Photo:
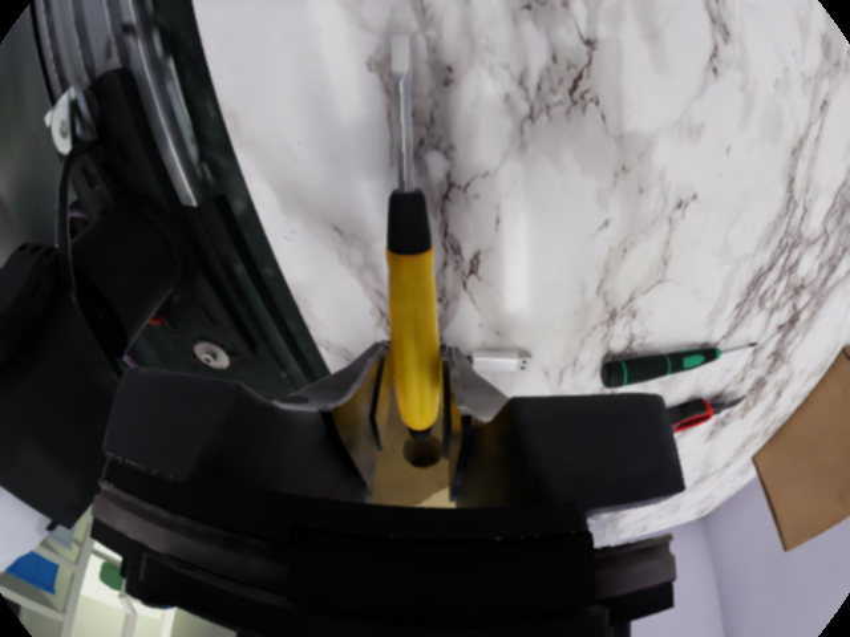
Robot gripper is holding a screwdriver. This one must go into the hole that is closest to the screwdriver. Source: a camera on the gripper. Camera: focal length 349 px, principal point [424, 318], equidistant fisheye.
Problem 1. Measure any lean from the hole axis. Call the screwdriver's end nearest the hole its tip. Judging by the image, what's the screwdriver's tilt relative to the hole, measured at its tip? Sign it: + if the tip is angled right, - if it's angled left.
-2°

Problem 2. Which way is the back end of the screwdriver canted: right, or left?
It's canted right.

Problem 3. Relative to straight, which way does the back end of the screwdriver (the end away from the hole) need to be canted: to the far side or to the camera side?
Camera side
